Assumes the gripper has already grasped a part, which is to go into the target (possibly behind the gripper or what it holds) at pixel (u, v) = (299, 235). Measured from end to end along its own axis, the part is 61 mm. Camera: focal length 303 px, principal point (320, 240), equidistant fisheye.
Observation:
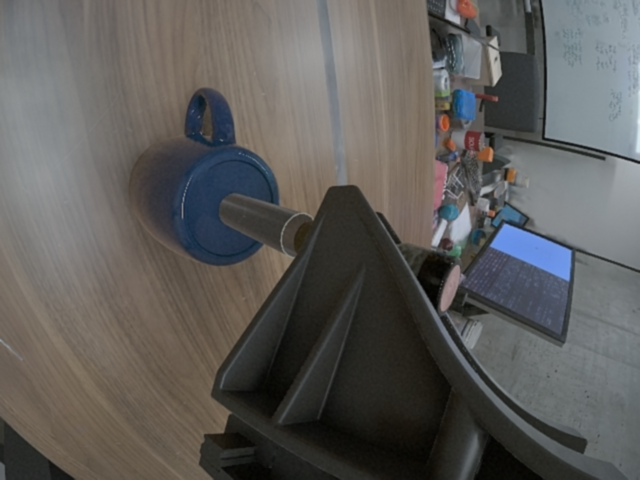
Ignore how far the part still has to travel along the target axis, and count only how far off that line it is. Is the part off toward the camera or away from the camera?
away from the camera
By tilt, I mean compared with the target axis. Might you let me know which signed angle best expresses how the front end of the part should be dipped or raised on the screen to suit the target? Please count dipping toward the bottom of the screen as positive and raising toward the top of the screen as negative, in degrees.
-2°
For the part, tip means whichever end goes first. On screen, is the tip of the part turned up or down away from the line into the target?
down
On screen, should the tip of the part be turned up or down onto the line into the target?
up
